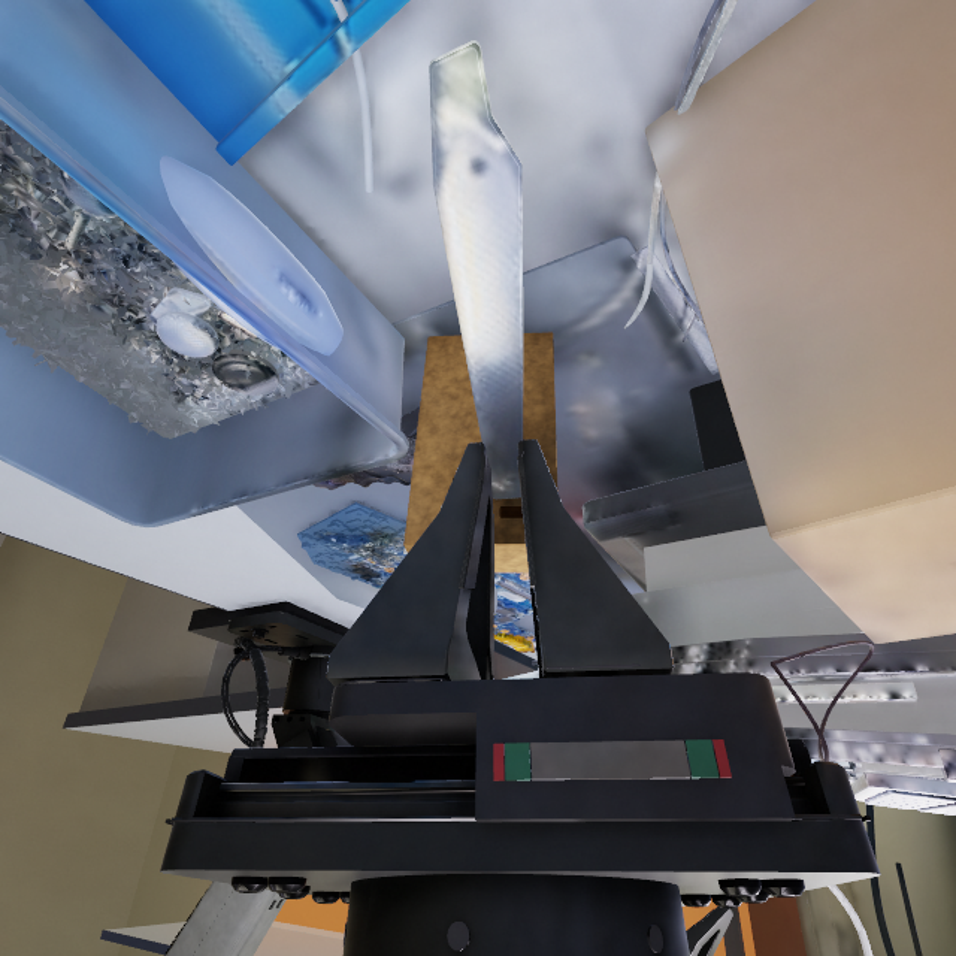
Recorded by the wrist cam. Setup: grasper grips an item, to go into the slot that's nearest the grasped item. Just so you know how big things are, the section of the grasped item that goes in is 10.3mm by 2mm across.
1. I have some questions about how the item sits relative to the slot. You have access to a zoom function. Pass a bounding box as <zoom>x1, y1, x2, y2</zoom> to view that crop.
<zoom>450, 400, 600, 550</zoom>
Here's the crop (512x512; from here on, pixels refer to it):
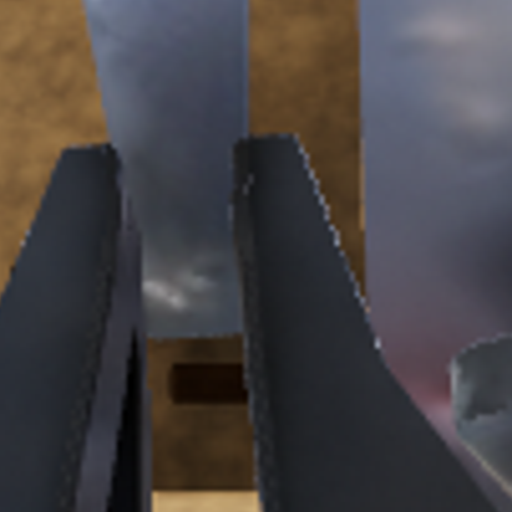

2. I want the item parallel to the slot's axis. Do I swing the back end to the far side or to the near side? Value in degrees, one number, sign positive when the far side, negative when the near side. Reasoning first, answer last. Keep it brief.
If it were straight, the item would be seen about 29° from end-on
It's seen about 35° from end-on
Its back end leans 35 - 29 = 6° to the far side, so its leading end points to the near side
Answer: -6

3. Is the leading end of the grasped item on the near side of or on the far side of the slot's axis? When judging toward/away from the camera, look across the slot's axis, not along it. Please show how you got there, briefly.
Leading end at [198, 331], slot at [234, 383]
Gap along the axis ≈ 13.7 mm
Pushed straight in, it lands at [205, 401]
Its miss has a component of 16.6 px to the near side
Scale that way ≈ 9.38 px/mm
Offset = 16.6 / 9.38 = 1.8 mm
Answer: Near side

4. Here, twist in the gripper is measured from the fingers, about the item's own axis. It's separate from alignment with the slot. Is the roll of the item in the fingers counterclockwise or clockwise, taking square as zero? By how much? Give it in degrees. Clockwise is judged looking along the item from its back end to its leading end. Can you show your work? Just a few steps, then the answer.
Across its leading end, its midline runs from [145, 334] to [250, 327]
Square in the fingers, that would run from [145, 333] to [250, 328]
So it's rolled about 1° counterclockwise
Answer: 1° counterclockwise

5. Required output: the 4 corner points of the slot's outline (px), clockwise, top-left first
[169, 363], [299, 362], [300, 403], [168, 403]

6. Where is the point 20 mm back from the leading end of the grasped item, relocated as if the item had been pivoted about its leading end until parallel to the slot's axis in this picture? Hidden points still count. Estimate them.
[186, 209]
